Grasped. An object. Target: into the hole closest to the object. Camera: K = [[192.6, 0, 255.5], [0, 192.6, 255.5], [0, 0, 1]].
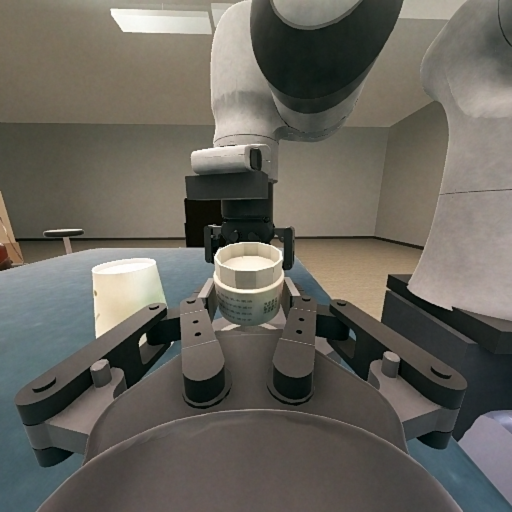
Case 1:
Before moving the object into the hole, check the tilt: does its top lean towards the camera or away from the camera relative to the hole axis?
towards
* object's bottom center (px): (249, 304)
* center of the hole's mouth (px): (249, 343)
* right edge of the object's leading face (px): (279, 303)
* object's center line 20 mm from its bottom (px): (249, 283)
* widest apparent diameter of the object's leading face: 61 px
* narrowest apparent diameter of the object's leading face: 40 px
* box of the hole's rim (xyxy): [217, 324, 281, 368]
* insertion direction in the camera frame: [0.00, 0.97, 0.23]
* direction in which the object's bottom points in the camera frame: [0.00, 0.90, 0.43]
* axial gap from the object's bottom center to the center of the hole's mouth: 36.2 mm
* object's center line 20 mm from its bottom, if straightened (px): (249, 280)
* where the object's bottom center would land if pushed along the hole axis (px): (250, 343)
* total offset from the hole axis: 0.6 mm
